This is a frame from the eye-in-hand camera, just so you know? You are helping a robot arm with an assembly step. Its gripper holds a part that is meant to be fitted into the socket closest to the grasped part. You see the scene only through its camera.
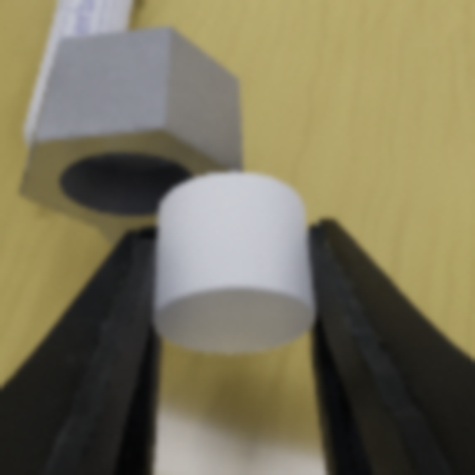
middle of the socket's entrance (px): (129, 186)
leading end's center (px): (231, 213)
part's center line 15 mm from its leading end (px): (233, 302)
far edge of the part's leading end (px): (225, 249)
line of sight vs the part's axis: 59°
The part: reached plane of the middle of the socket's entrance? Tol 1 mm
no
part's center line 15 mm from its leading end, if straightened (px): (234, 306)
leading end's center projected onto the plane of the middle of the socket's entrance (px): (230, 162)
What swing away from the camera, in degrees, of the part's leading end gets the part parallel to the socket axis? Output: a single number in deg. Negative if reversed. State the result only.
-7
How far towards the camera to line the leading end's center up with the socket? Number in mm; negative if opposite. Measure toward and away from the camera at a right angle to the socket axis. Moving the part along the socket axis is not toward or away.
-10.2
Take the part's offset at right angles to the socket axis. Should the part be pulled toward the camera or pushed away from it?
pushed
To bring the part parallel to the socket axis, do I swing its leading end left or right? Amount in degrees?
left, 1°
